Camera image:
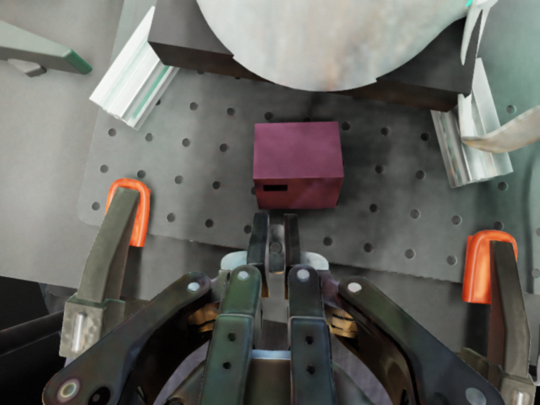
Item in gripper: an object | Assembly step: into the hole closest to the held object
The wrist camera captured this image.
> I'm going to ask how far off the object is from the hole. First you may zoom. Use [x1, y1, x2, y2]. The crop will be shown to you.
[220, 160, 360, 300]
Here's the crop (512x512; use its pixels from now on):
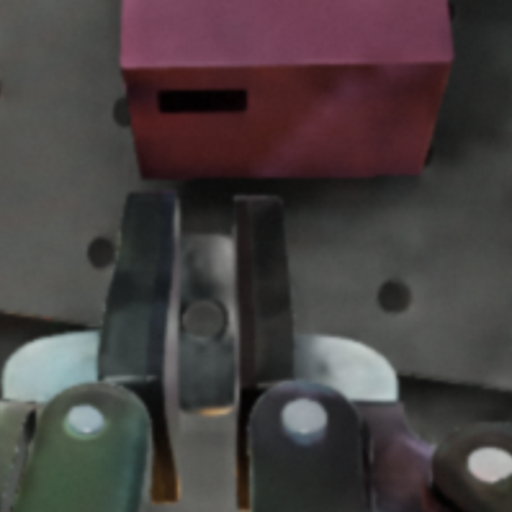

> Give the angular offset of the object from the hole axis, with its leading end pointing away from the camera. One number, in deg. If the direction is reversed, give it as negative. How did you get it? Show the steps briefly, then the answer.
Leading end at (203, 234)
20 mm back along its center line: (204, 373)
If it were straight, that would be at (203, 368)
The difference has a component of 6.2 px farther from the camera
At about 2.18 px/mm, that's 6.2 / 2.18 = 2.8 mm
Its tail end leans asin(2.8 / 20) = 8° that way, so its leading end points closer to the camera
=> -8

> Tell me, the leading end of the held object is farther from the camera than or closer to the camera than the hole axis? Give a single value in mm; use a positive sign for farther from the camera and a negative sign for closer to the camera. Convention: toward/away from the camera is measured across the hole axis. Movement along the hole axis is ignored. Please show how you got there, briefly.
Leading end at (203, 234), hole at (202, 101)
Gap along the axis ≈ 18.5 mm
Pushed straight in, it lands at (203, 122)
Its miss has a component of 21.3 px farther from the camera
Scale that way ≈ 3.28 px/mm
Offset = 21.3 / 3.28 = 6.5 mm
=> 6.5

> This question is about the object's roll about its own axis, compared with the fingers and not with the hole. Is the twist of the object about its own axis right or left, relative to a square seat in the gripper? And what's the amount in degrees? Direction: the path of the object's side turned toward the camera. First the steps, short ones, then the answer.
Across its leading end, its midline runs from (169, 235) to (237, 234)
Square in the fingers, that would run from (169, 235) to (237, 234)
So it's rolled about 0°
=> 0 deg

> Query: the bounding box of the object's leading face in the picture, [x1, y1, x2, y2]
[168, 229, 237, 239]

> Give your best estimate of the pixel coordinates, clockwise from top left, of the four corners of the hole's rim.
(155, 90), (247, 88), (247, 111), (158, 113)

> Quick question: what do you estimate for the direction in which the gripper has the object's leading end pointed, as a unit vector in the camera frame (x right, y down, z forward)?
[0.00, -0.94, 0.33]

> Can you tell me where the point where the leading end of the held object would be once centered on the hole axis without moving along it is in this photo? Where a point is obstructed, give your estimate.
(202, 216)
